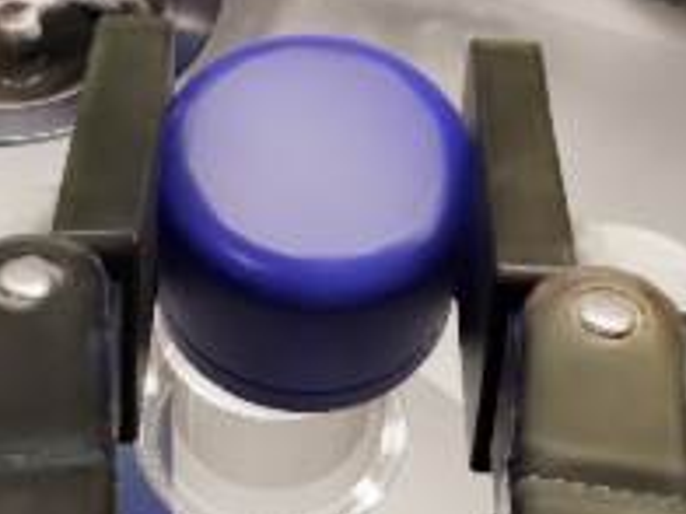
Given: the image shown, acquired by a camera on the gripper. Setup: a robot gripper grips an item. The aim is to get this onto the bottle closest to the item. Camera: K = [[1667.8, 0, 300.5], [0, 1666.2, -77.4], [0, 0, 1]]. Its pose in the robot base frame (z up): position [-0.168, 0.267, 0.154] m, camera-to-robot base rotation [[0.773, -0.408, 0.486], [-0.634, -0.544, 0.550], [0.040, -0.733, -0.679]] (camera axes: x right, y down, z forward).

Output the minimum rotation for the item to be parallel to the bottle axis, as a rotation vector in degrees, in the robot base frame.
[-4, 2, 0]

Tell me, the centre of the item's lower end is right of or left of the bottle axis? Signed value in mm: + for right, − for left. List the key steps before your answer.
Bottom at (304, 275), bottle at (277, 309)
Gap along the axis ≈ 6.6 mm
Pushed straight on, it lands at (301, 313)
Its miss has a component of 23.7 px right
Scale that way ≈ 9.74 px/mm
Offset = 23.7 / 9.74 = 2.4 mm
Answer: +2.4

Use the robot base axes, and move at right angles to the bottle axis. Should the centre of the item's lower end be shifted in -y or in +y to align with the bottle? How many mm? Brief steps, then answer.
Move right ≈ -2.4 mm, along [0.74, -0.67, 0.00]
Move away from the camera ≈ 0.2 mm, along [0.67, 0.74, 0.00]
y: -2.4 × -0.67 + 0.2 × 0.74 = 1.8 mm
Answer: 1.8 mm +y

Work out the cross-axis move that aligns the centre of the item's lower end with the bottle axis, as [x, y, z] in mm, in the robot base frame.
[-1.6, 1.8, 0.0]

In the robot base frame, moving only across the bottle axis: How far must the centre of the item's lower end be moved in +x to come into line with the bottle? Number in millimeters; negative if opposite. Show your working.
Move right ≈ -2.4 mm, along [0.74, -0.67, 0.00]
Move away from the camera ≈ 0.2 mm, along [0.67, 0.74, 0.00]
x: -2.4 × 0.74 + 0.2 × 0.67 = -1.6 mm
Answer: -1.6

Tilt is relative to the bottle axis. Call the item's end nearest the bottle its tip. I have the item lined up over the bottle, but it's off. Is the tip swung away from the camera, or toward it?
Away from the camera.

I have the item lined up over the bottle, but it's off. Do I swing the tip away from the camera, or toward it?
Toward the camera.

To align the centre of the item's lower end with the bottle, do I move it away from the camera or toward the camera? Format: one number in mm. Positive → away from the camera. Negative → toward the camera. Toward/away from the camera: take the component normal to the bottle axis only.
+0.2

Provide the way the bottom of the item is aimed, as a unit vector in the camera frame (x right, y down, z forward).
[-0.05, 0.68, 0.73]

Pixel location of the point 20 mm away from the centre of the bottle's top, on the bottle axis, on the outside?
(284, 188)

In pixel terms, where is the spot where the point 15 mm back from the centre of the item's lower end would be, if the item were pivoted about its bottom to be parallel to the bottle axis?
(310, 181)

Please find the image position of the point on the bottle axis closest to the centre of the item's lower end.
(279, 271)
